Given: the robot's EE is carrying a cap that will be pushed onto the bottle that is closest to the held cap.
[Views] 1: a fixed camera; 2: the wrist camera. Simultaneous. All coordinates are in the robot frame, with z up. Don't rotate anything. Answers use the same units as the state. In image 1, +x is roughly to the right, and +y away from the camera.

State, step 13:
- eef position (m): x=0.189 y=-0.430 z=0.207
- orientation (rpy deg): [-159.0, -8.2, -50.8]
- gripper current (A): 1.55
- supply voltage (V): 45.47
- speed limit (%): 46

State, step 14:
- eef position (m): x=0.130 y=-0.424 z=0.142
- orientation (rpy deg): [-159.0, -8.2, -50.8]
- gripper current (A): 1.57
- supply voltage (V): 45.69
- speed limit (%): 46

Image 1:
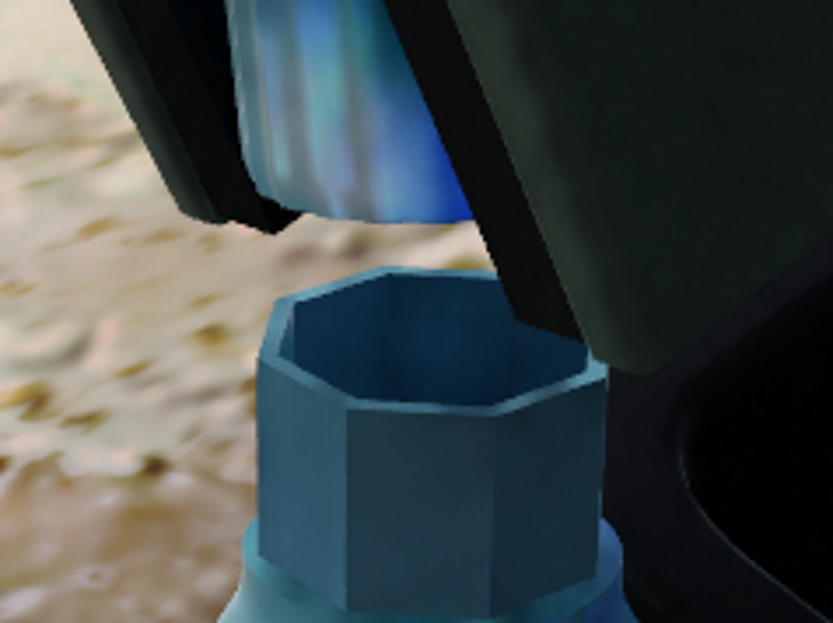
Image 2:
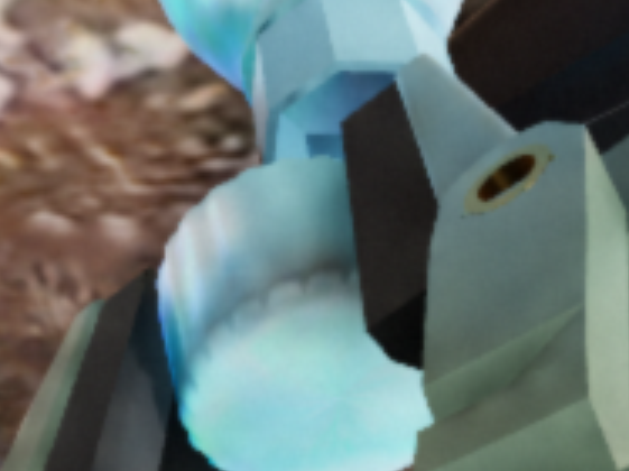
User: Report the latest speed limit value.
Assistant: 46%
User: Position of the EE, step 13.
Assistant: x=0.189 y=-0.430 z=0.207
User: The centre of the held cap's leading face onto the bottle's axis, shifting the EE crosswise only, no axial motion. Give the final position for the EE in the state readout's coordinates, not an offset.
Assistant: x=0.127 y=-0.414 z=0.142
